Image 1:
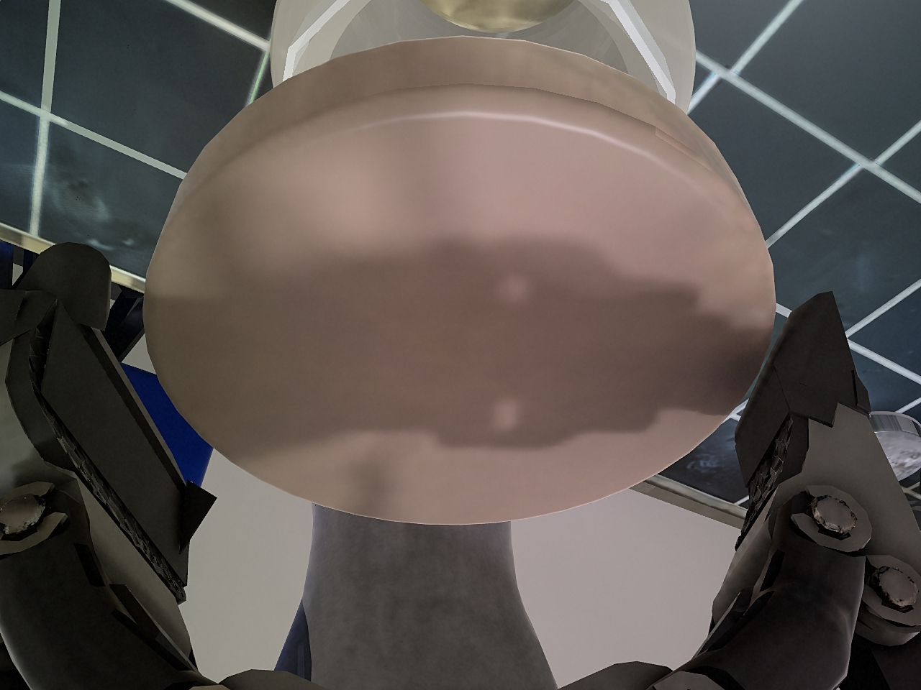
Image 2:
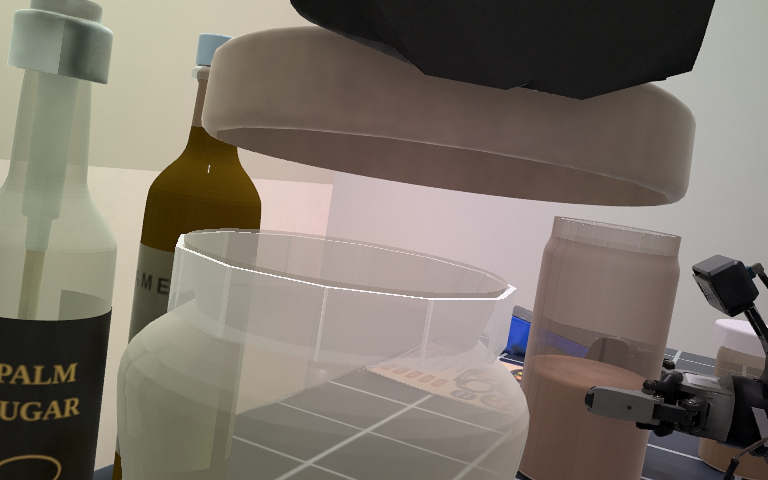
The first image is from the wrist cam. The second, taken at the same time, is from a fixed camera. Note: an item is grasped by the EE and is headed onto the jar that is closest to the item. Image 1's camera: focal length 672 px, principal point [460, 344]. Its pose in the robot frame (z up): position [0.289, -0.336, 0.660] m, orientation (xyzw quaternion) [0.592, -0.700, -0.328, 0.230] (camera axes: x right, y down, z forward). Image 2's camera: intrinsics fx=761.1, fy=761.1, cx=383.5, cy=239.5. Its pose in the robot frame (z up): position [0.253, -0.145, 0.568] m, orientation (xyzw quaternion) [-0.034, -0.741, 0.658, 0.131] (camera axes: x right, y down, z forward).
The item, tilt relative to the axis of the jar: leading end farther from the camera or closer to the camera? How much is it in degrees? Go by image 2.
Closer, 5°
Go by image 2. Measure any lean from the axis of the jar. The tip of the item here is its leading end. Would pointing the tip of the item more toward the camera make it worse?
Yes
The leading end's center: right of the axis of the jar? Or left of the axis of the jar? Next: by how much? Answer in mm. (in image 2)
Right, 17.4 mm
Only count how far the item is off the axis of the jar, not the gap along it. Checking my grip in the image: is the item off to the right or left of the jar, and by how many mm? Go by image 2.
Right, 17.4 mm
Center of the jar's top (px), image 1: [472, 167]
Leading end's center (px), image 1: [459, 312]
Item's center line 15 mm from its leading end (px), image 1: [461, 371]
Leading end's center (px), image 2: [437, 172]
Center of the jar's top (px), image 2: [347, 260]
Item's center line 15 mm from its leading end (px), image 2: [447, 107]
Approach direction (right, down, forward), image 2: [-0.15, 0.98, 0.10]
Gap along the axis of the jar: 23.1 mm
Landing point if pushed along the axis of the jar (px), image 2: [421, 271]
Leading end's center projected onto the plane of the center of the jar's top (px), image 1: [466, 237]
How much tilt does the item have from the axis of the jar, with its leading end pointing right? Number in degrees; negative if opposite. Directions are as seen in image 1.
-5
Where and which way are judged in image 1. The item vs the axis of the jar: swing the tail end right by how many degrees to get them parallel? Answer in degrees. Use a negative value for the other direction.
-5
